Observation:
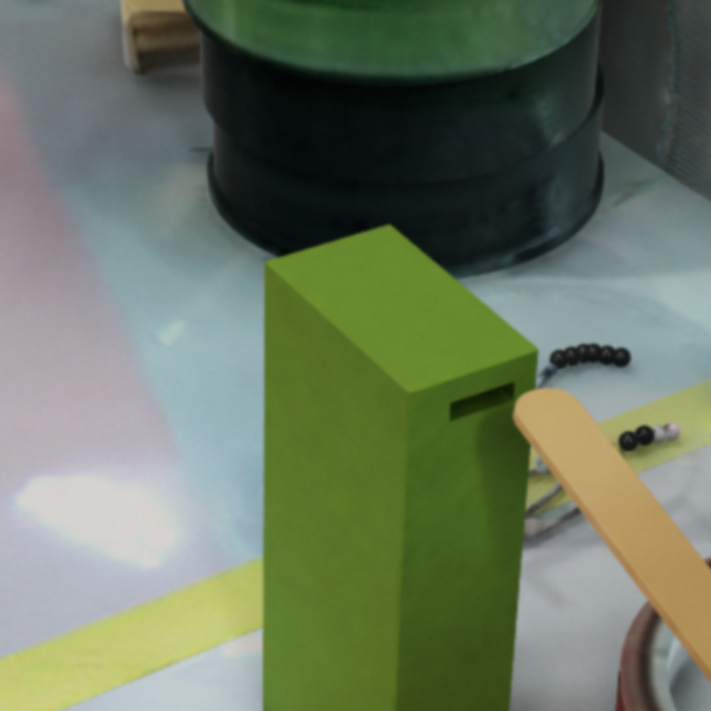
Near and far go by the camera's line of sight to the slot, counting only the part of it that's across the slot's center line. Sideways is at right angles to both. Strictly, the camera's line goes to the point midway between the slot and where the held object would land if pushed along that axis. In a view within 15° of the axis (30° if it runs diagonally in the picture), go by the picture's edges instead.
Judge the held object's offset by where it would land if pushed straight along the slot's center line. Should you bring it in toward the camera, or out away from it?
Out away from it

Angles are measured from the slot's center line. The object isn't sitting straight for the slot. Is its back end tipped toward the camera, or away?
Away

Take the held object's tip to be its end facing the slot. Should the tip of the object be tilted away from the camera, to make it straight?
Yes

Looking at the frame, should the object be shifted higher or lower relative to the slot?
Lower

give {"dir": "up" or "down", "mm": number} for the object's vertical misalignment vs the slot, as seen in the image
{"dir": "up", "mm": 5.4}

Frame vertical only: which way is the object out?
Toward the top

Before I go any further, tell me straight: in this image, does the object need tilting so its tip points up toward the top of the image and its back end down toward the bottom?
No
